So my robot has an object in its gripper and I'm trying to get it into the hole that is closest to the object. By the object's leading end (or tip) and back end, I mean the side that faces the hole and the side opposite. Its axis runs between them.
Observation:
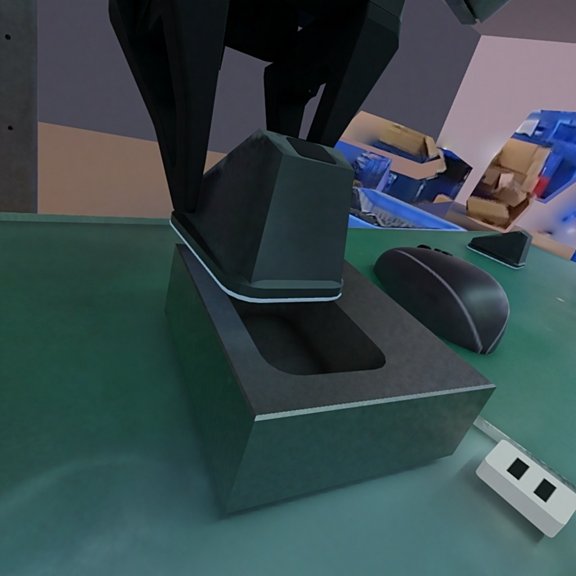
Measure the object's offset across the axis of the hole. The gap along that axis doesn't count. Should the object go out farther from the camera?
No
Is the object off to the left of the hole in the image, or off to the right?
It's off to the left.
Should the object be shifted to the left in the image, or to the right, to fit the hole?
It should be shifted to the right.
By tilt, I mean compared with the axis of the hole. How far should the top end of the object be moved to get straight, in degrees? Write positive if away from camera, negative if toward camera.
-2°
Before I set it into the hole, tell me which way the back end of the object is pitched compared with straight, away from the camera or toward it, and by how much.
Away from the camera by 2°
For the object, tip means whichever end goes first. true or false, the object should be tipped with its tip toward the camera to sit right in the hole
false
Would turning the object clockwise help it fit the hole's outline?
Yes.
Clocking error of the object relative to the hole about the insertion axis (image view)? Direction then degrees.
CCW 6 deg
